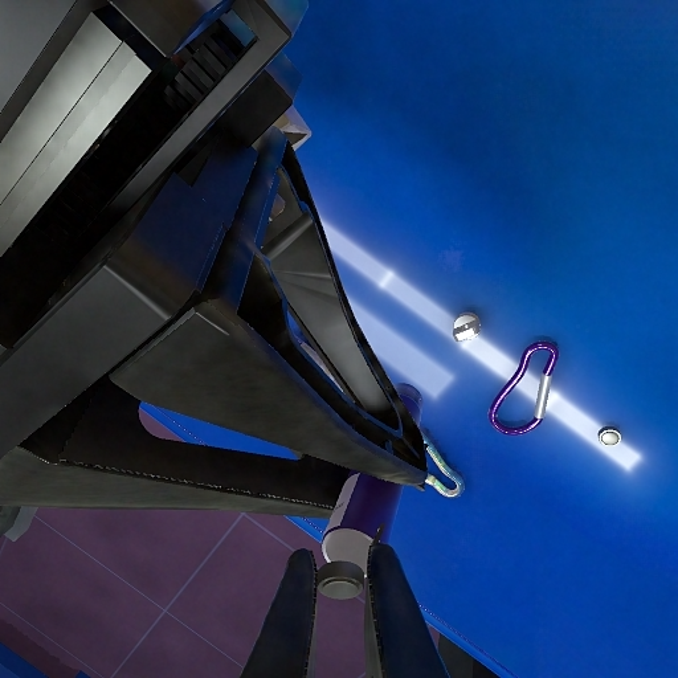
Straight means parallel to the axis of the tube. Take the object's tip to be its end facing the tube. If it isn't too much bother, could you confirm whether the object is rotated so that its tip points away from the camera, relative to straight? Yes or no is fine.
No
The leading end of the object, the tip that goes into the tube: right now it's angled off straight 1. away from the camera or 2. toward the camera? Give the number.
2
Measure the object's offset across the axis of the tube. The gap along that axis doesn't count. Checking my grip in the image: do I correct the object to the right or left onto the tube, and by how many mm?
Right, 1 mm
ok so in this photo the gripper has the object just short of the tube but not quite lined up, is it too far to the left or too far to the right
too far to the left
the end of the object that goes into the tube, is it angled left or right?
left
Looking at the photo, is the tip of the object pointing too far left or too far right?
It's pointing too far left.
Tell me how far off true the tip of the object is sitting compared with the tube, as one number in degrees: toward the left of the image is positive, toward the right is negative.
18°
